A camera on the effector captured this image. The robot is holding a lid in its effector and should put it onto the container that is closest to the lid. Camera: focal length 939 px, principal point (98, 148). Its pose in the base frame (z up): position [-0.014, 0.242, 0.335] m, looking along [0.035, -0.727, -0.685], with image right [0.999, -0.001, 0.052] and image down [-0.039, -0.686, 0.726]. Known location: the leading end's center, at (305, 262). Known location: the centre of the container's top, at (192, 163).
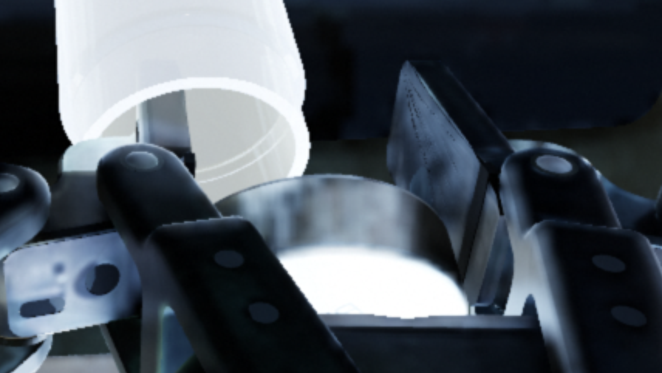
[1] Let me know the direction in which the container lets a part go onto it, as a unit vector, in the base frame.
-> [0.00, 0.00, -1.00]

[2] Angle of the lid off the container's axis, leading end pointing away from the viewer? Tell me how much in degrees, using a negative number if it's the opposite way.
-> 0

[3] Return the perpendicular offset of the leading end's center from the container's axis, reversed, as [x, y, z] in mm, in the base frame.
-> [-16.9, 7.9, 0.0]

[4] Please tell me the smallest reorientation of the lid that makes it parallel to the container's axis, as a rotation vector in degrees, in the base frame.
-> [-1, 4, 0]

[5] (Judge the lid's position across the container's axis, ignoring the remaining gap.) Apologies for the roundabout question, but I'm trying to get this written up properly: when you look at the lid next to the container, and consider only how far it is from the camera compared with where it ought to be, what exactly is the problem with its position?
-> It's too far from the camera

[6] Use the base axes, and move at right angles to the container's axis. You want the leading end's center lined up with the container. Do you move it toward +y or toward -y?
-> +y

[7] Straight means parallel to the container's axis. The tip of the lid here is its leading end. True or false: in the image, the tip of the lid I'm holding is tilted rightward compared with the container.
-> True

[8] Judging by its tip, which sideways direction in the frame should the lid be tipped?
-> Left

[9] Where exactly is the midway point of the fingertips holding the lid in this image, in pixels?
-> (282, 108)

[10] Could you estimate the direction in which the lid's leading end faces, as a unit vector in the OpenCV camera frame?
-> [0.02, -0.74, 0.67]

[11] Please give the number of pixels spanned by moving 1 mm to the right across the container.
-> 6.1

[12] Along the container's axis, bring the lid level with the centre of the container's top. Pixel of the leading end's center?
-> (287, 191)
